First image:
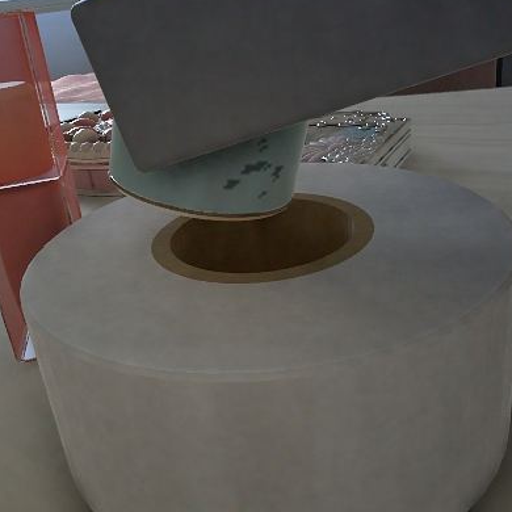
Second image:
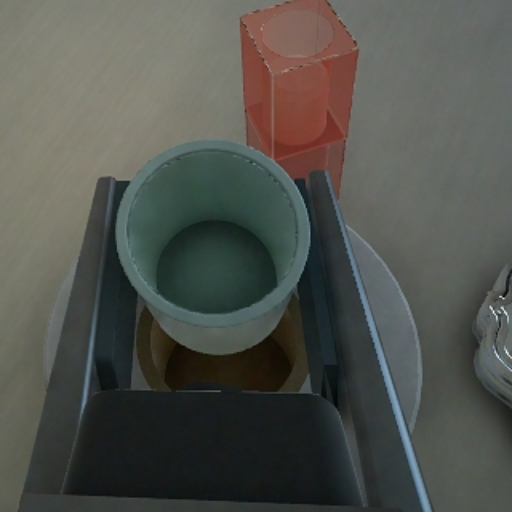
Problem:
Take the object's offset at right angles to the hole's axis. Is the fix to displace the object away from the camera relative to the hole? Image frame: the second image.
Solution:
No
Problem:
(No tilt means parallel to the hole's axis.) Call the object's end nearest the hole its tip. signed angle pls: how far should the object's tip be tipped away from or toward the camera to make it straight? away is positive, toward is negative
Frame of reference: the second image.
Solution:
-16°
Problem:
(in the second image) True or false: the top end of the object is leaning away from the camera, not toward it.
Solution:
False
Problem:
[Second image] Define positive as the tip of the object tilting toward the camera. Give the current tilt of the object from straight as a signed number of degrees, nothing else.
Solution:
-16
